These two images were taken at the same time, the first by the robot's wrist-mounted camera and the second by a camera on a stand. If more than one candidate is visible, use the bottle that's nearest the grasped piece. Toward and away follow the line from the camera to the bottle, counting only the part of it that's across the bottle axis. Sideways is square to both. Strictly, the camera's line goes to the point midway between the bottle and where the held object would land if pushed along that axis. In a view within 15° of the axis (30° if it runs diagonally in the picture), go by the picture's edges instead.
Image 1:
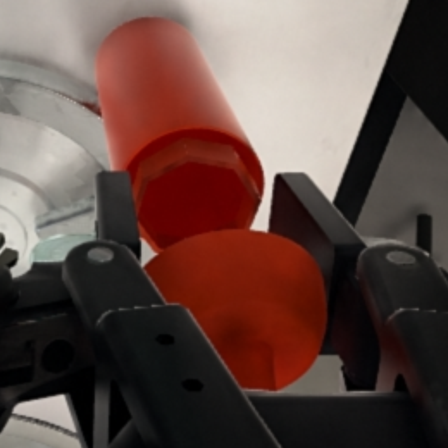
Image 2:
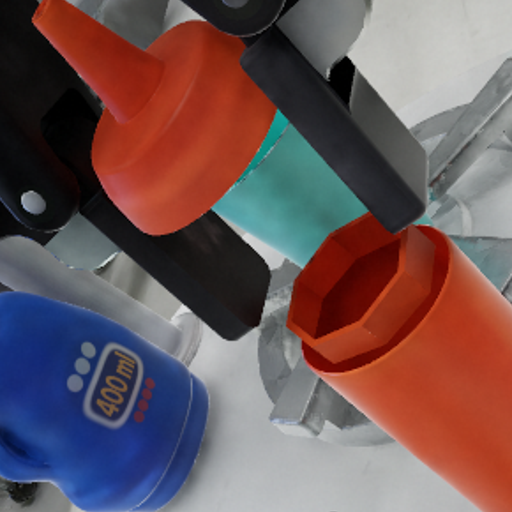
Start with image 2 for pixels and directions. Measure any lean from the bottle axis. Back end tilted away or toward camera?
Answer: toward
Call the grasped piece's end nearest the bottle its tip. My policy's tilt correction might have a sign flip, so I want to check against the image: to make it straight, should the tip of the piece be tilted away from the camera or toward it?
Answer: The tip should be tilted toward the camera.
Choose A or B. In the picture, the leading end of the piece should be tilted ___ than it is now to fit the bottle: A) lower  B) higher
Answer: A
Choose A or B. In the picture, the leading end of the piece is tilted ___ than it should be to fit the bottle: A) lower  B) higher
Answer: B
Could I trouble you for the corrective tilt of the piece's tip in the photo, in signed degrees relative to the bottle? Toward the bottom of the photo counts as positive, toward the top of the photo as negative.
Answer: +2°
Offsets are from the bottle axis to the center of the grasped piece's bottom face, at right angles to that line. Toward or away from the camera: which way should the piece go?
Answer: Toward the camera
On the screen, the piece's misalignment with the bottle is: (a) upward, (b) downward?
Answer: (a) upward
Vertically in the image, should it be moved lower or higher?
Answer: Lower
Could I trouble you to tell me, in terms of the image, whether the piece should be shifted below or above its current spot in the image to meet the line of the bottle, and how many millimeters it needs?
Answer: Below, 2.5 mm
